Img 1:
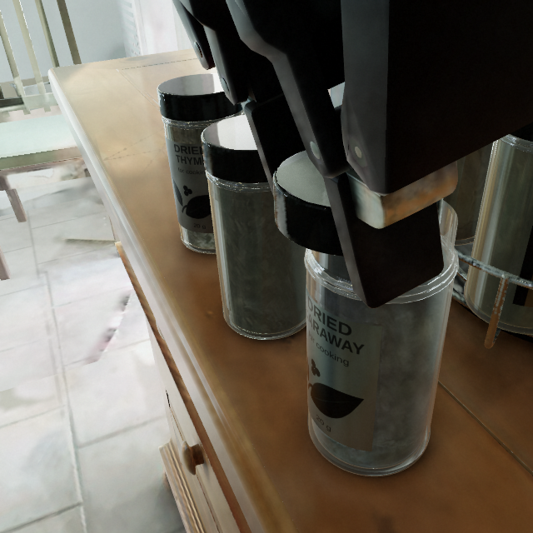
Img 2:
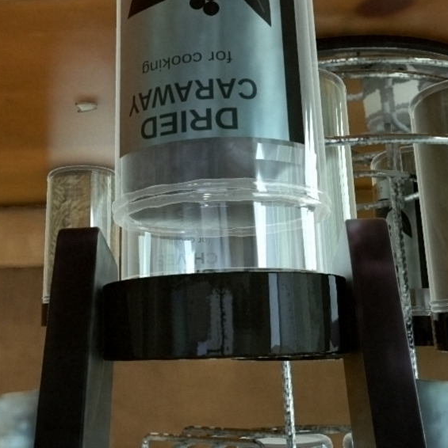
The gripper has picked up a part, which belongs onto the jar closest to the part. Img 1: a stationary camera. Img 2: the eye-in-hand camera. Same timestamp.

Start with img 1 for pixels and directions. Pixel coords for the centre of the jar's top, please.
(382, 214)

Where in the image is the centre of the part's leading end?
(355, 214)

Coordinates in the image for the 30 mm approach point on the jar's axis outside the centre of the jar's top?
(390, 106)

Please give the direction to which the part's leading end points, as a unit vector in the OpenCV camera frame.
[0.06, 0.84, 0.54]

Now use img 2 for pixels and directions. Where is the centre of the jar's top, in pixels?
(224, 278)

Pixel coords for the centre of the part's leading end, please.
(223, 284)

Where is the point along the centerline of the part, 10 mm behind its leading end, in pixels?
(226, 341)

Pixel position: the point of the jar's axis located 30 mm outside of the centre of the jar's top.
(230, 445)

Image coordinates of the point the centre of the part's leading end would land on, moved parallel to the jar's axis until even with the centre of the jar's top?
(223, 274)

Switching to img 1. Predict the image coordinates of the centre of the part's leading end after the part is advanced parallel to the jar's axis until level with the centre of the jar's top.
(355, 220)

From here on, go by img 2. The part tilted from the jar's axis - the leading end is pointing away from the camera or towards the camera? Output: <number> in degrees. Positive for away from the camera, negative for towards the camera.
0

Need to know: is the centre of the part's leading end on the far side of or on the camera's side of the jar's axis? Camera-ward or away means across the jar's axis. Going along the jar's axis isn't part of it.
Camera's side

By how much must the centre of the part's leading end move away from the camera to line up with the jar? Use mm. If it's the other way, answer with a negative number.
8.5
